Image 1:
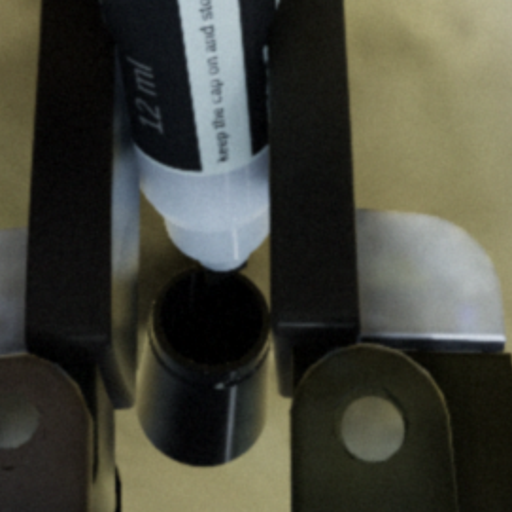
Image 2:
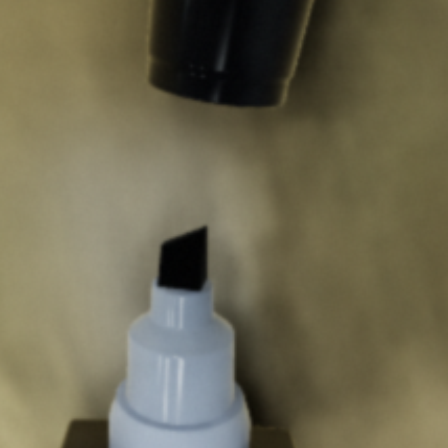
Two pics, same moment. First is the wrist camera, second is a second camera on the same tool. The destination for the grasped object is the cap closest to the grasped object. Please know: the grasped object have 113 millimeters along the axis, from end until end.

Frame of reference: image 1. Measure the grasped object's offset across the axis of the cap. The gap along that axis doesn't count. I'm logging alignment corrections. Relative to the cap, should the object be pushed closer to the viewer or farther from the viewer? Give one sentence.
It should be pushed farther from the viewer.
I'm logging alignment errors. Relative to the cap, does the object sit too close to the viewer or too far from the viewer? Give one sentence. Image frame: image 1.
It sits too close to the viewer.
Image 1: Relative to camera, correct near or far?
Far
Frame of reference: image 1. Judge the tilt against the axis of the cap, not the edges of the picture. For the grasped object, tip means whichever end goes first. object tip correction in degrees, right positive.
-8
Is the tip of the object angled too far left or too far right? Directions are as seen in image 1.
Too far right
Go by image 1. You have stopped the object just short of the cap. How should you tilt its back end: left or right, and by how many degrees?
Right, 8°
